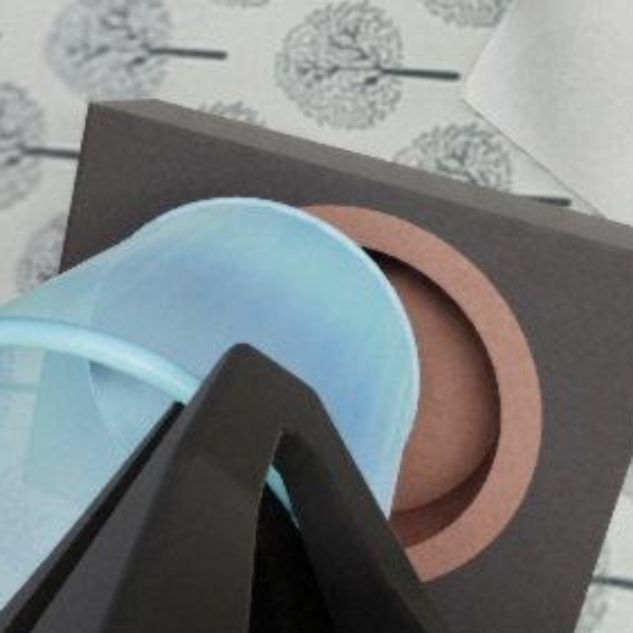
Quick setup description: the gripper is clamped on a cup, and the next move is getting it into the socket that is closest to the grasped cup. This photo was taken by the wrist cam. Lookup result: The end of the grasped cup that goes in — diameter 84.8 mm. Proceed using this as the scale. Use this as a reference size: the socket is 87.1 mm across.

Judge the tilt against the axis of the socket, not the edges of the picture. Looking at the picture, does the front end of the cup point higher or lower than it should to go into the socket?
higher
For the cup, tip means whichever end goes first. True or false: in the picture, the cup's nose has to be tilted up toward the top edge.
False
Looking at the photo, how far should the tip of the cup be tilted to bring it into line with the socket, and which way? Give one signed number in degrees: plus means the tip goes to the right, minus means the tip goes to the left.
3.4°
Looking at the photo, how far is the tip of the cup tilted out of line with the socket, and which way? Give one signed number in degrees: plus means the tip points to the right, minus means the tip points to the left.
-3.4°
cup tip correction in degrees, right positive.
3.4
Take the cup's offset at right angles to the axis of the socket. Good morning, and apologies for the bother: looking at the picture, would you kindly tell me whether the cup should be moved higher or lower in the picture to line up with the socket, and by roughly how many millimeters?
Lower, by 16 mm
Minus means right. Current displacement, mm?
16 mm
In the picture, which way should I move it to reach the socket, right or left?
right
